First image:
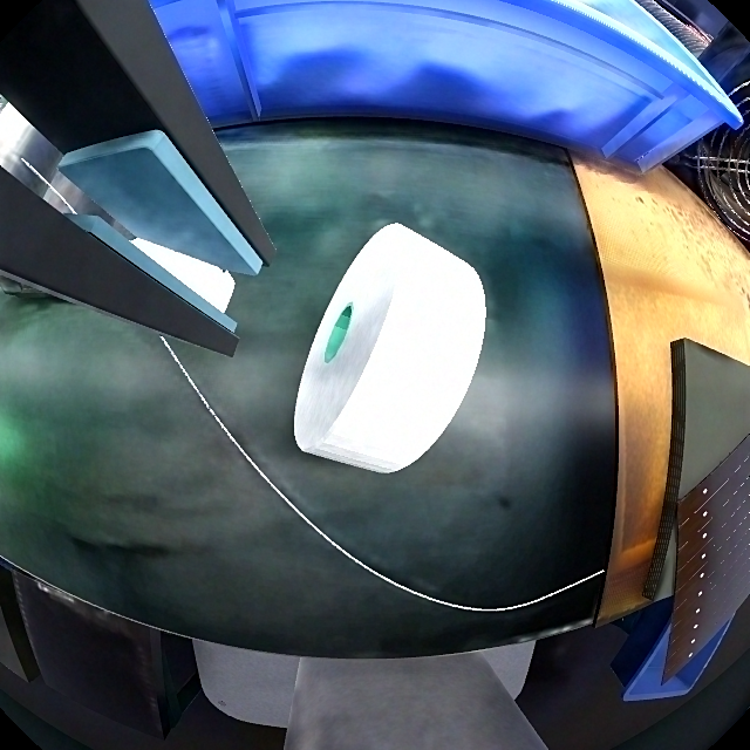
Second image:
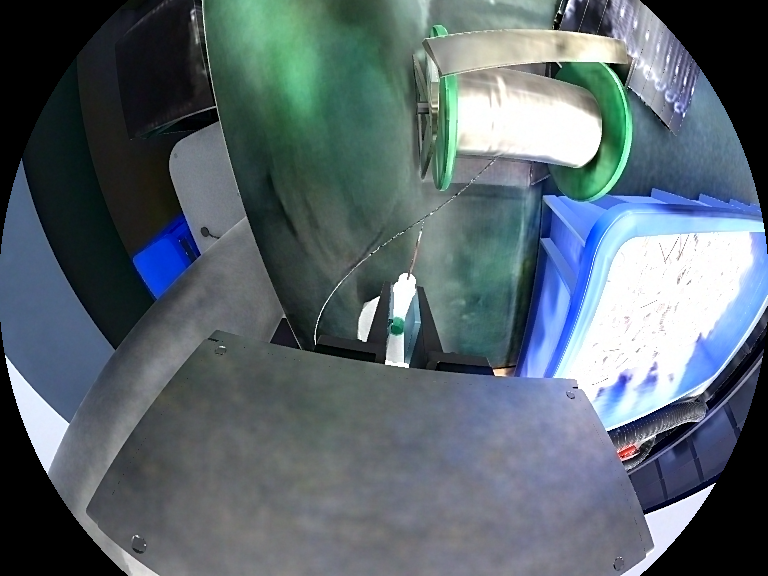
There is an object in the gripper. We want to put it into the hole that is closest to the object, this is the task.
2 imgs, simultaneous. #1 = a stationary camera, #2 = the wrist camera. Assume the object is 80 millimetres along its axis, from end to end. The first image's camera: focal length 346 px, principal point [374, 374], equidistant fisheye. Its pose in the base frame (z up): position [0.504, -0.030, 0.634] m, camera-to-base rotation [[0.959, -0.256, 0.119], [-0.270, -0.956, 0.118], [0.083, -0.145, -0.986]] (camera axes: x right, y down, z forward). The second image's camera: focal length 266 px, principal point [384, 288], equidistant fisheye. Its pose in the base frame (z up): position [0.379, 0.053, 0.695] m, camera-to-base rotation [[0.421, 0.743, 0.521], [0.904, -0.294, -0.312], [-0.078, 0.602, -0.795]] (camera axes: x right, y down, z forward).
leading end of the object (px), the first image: [227, 299]
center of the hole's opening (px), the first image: [338, 332]
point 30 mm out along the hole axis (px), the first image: [220, 284]
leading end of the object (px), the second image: [398, 310]
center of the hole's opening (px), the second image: [396, 326]
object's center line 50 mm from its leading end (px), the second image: [412, 262]
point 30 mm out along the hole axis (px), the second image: [403, 307]
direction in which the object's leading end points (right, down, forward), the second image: [-0.10, 0.55, 0.83]
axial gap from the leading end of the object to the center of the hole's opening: 26.9 mm
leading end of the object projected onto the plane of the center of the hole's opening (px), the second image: [392, 326]
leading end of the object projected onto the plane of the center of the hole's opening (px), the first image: [335, 343]
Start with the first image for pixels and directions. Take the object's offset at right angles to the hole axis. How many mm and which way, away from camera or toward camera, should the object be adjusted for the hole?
1.9 mm away from the camera.
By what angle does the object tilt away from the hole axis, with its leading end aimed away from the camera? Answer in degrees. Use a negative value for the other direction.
-1
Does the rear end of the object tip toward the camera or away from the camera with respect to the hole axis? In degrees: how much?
away, 1°
